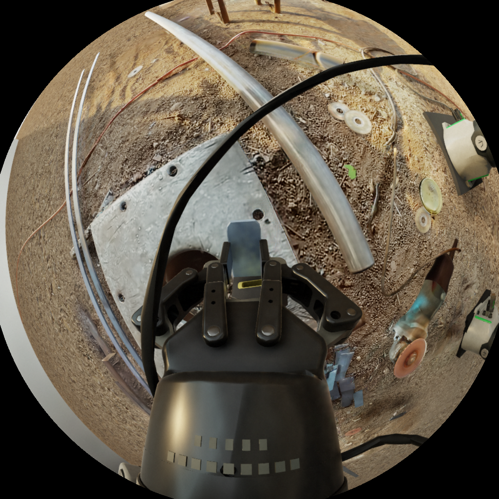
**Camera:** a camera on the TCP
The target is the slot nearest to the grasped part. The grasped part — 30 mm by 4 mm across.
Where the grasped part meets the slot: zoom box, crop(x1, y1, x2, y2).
crop(190, 210, 290, 310)
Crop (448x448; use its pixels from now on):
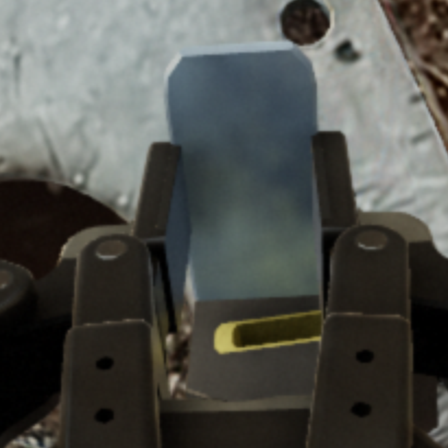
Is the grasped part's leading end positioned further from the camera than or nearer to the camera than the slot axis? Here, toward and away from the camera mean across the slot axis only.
Further
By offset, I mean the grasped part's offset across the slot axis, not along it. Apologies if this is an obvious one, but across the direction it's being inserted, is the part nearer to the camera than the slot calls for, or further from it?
further
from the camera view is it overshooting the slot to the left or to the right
to the left
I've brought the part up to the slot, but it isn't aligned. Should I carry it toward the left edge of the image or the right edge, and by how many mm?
The right edge, 9 mm
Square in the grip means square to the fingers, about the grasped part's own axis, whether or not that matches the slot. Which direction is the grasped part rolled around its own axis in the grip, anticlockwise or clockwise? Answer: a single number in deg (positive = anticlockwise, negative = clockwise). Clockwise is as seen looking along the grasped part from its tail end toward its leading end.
0
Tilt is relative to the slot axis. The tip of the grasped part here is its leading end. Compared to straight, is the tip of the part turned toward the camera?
No
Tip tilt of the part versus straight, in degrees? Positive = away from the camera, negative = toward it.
+6°
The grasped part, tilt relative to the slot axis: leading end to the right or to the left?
Left
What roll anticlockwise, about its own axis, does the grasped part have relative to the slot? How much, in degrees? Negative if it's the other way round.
0
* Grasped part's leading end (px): (257, 292)
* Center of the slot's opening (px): (305, 326)
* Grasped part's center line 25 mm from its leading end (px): (250, 207)
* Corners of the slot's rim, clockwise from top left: (232, 325), (377, 304), (381, 327), (231, 348)
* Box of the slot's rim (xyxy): [231, 304, 381, 348]
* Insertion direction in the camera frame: [0.17, 0.85, 0.49]
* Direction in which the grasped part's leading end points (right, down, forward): [0.06, 0.82, 0.58]
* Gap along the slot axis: 6 mm
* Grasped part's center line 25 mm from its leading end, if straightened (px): (237, 203)
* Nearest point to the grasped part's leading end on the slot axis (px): (302, 308)
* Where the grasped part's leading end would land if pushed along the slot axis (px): (262, 310)
